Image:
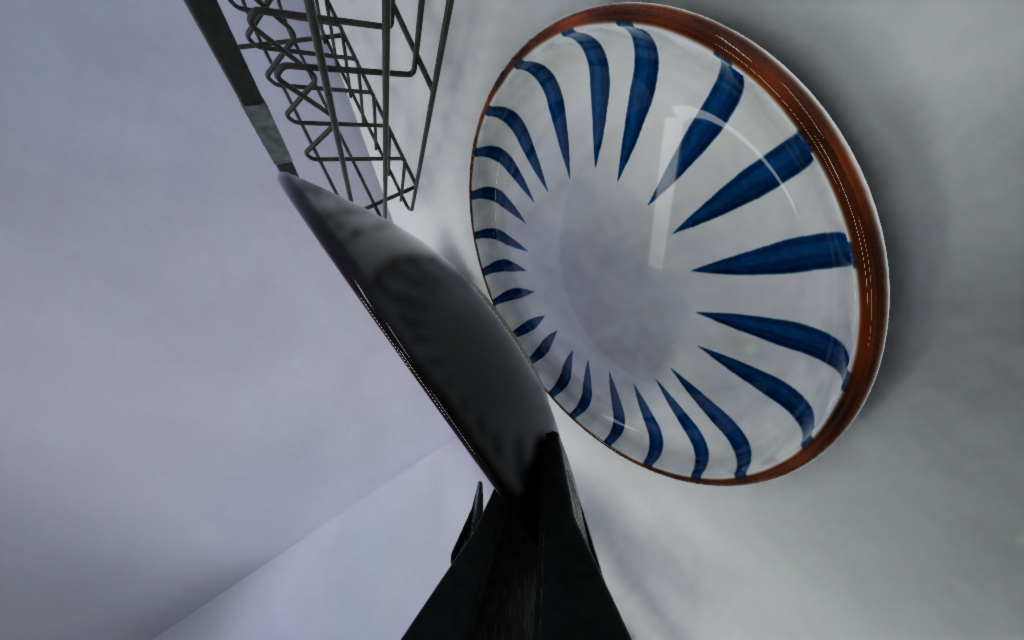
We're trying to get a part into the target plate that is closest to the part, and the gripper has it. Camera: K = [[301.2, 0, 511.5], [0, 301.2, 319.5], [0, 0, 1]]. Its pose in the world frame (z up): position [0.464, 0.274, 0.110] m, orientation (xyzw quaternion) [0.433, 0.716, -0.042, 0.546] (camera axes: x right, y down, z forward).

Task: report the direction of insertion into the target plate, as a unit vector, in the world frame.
[0.00, 0.00, -1.00]
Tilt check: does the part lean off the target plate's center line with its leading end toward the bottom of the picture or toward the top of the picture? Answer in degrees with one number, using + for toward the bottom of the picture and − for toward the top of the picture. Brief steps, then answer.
Leading end at (484, 340)
30 mm back along its center line: (437, 374)
If it were straight, that would be at (433, 366)
The difference has a component of 8.3 px toward the bottom of the picture
At about 1.96 px/mm, that's 8.3 / 1.96 = 4.2 mm
Its tail end leans asin(4.2 / 30) = 8° that way, so its leading end points toward the top of the picture
Answer: -8
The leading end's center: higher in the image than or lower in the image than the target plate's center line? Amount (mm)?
lower, 0.2 mm
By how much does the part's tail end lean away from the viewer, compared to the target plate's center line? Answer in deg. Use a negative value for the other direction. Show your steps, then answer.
If it were straight, the part would be seen about 73° from end-on
It's seen about 77° from end-on
Its tail end leans 77 - 73 = 4° away from the viewer, so its leading end points toward the viewer
Answer: 4
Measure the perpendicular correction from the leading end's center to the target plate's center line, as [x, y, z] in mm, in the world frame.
[-27.8, 18.8, 0.0]
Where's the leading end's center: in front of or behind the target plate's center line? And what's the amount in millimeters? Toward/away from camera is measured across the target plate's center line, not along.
behind, 33.6 mm
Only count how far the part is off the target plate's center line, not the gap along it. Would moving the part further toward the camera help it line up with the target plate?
Yes
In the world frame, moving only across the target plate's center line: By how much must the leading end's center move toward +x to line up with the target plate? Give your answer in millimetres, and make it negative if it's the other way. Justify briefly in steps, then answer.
Move toward the bottom of the picture ≈ -0.2 mm, along [0.56, 0.83, 0.00]
Move away from the viewer ≈ -33.6 mm, along [0.83, -0.56, 0.00]
x: -0.2 × 0.56 + -33.6 × 0.83 = -28.0 mm
Answer: -28.0
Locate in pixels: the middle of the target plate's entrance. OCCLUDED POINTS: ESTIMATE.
(569, 296)
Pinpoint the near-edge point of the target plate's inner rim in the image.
(821, 165)
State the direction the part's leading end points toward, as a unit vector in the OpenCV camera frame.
[0.77, -0.55, 0.33]
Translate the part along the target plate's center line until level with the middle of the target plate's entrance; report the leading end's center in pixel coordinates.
(540, 311)
